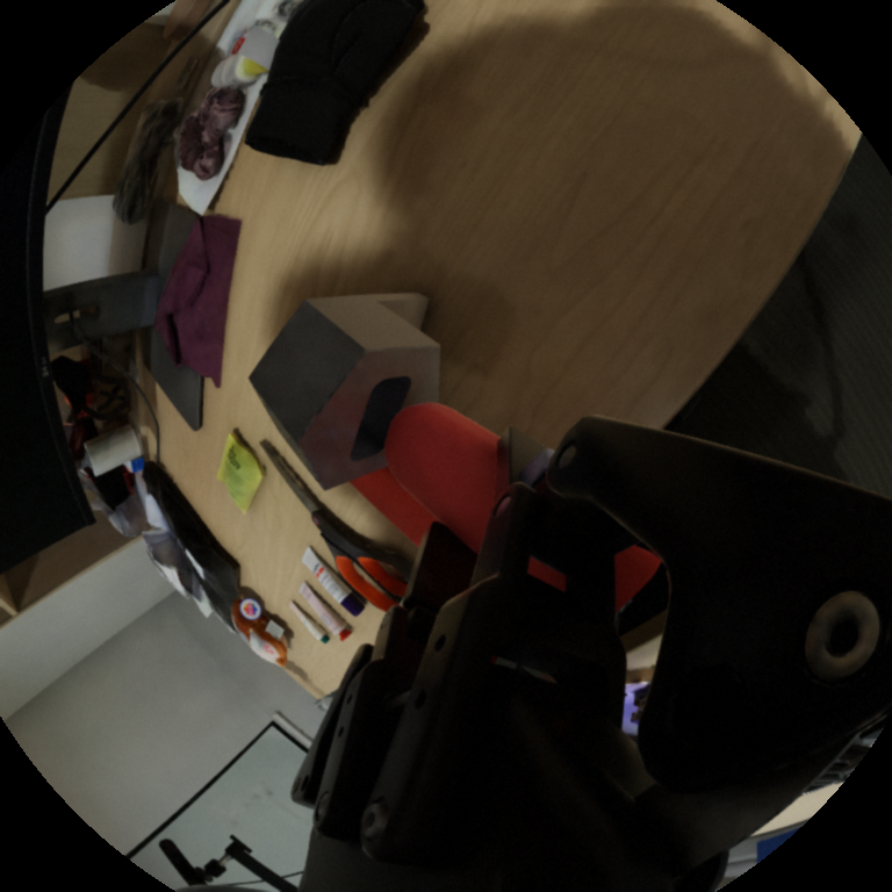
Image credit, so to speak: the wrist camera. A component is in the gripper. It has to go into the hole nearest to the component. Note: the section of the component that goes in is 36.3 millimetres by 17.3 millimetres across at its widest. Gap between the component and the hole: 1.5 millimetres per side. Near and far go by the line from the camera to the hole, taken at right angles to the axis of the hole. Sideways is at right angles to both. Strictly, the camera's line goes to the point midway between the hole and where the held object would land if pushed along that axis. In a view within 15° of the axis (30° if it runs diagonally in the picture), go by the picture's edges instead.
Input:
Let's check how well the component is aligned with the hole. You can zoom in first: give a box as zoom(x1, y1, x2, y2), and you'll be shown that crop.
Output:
zoom(270, 150, 750, 630)
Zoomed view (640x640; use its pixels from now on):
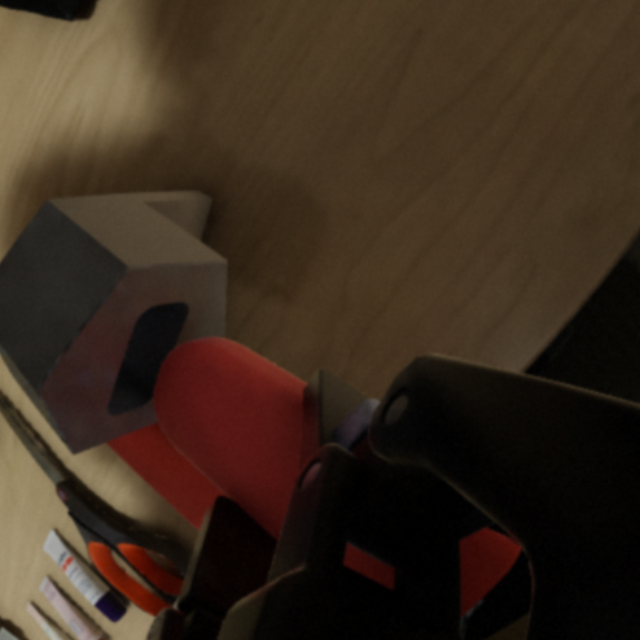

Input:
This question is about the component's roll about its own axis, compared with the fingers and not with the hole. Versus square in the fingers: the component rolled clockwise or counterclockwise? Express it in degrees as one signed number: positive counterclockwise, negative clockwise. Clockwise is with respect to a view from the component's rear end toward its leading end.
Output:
7.2

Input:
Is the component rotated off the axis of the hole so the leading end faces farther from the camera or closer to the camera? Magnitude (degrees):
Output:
Farther, 2.8 degrees

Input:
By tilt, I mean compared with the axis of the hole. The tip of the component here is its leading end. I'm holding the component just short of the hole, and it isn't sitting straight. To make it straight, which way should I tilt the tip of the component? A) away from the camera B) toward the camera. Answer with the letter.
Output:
B

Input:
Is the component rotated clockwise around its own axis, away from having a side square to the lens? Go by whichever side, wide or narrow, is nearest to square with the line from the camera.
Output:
No

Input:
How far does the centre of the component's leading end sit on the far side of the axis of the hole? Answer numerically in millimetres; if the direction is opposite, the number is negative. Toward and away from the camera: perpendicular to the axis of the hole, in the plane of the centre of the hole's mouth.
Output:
10.0

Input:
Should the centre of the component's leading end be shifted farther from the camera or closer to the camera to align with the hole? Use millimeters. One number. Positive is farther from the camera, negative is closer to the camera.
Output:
-10.0

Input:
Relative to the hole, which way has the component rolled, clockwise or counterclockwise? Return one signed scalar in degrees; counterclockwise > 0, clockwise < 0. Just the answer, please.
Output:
-1.5

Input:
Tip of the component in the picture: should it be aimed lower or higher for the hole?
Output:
higher
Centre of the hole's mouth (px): [146, 361]
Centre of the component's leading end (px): [171, 371]
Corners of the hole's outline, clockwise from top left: [140, 307], [194, 299], [152, 402], [103, 420]
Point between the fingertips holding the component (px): [292, 462]
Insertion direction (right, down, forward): [-0.70, -0.62, 0.35]
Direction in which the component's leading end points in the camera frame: [-0.74, -0.54, 0.39]
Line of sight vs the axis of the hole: 58.8 degrees
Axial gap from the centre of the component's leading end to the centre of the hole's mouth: 2.7 mm
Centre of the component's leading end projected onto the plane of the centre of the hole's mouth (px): [166, 365]
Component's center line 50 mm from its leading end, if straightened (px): [293, 484]
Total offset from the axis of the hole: 10.4 mm
